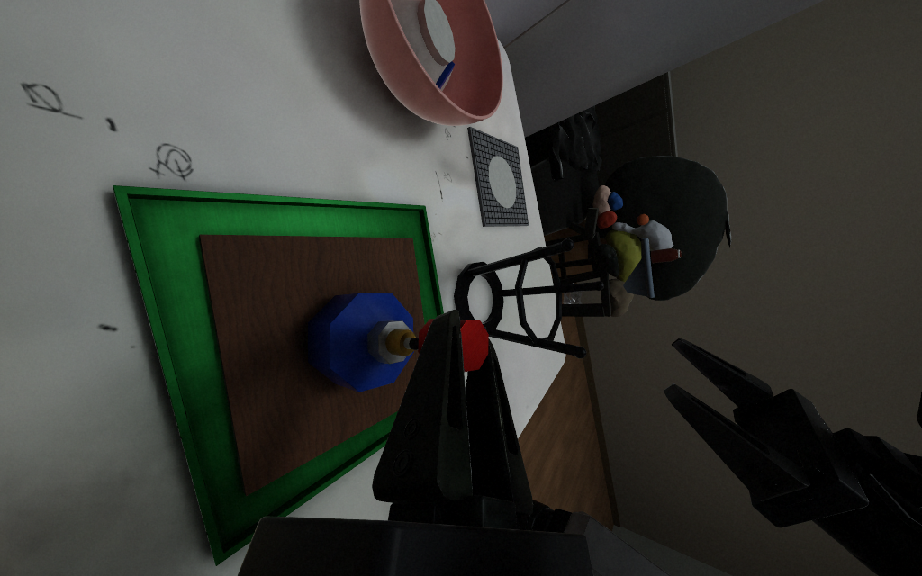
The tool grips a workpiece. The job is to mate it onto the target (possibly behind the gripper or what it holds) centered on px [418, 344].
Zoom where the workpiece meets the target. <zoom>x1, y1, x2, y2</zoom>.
<zoom>380, 300, 480, 400</zoom>
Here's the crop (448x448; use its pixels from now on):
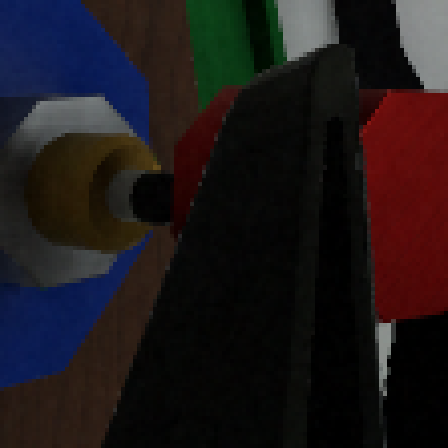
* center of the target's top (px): (171, 199)
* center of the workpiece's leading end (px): (249, 186)
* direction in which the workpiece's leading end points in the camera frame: [-0.73, 0.06, 0.68]
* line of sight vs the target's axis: 41°
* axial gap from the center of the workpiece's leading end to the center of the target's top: 16.3 mm
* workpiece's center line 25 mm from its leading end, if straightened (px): (409, 200)
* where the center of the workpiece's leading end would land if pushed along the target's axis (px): (161, 178)
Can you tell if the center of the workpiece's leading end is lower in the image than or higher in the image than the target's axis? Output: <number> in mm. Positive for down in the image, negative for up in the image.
-2.5
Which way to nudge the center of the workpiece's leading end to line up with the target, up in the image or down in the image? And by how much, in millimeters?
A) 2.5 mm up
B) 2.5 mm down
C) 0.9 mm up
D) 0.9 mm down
B
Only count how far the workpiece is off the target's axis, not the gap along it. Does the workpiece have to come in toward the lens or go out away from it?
out
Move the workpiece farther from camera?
Yes
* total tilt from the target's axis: 2°
